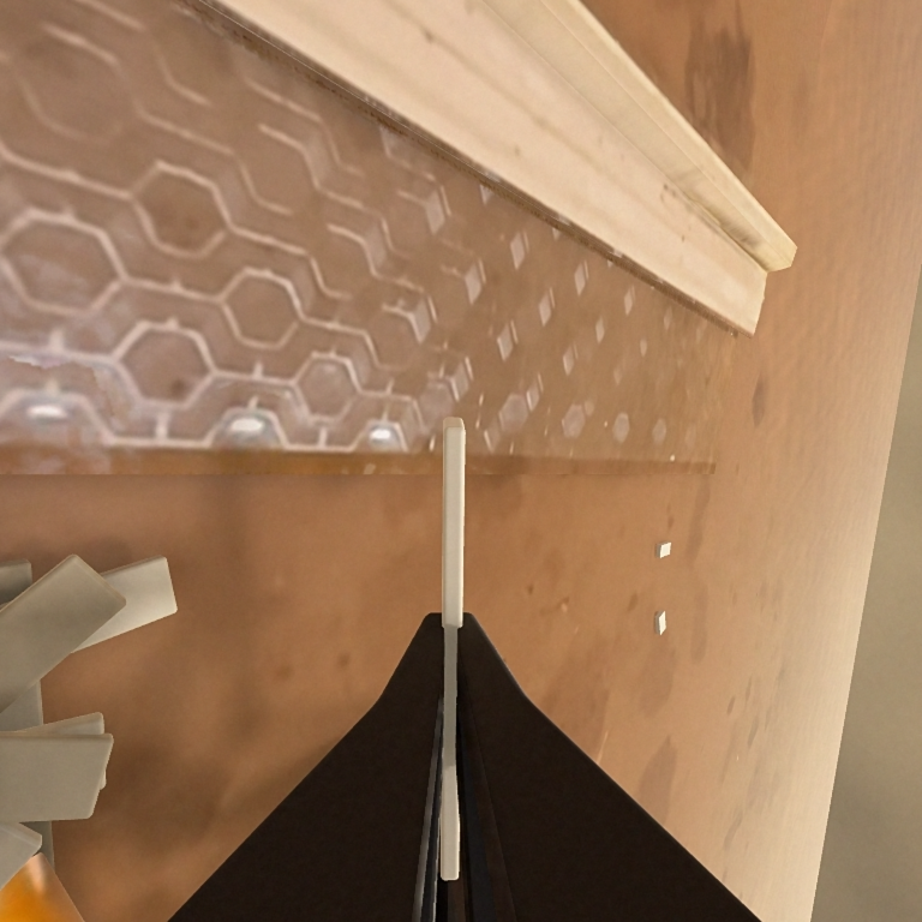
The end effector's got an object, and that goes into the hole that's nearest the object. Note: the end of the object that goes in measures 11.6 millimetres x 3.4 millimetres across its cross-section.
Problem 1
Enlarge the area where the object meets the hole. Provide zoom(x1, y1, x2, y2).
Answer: zoom(300, 562, 660, 922)
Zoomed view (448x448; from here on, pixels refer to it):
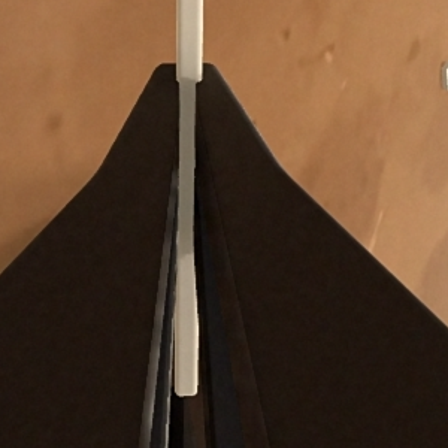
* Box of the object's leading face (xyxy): [174, 334, 197, 399]
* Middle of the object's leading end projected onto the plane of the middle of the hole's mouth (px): (183, 439)
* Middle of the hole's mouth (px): (174, 422)
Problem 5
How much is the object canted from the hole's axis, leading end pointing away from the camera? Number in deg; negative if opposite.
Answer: 3
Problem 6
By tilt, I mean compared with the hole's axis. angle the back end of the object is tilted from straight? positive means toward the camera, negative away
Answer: +3°
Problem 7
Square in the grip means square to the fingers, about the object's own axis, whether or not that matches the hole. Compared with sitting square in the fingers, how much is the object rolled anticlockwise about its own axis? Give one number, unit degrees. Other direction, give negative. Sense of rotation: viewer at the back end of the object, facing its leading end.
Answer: 0
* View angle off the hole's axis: 43°
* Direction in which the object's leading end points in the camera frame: [-0.01, 0.98, 0.22]
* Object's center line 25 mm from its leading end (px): (187, 227)
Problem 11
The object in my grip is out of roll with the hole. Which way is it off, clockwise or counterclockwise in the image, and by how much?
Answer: Clockwise, by 10°.
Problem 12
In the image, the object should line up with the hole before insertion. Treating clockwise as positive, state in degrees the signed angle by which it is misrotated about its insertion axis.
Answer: +10°
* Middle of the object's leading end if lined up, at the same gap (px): (175, 350)
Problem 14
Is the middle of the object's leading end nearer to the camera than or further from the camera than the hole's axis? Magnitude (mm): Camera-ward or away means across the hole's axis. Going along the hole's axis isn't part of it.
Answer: 2.9 mm nearer
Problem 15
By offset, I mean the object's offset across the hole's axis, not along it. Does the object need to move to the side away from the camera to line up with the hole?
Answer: Yes
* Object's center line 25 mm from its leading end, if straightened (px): (188, 222)
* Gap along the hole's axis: 13.7 mm
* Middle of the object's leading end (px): (185, 365)
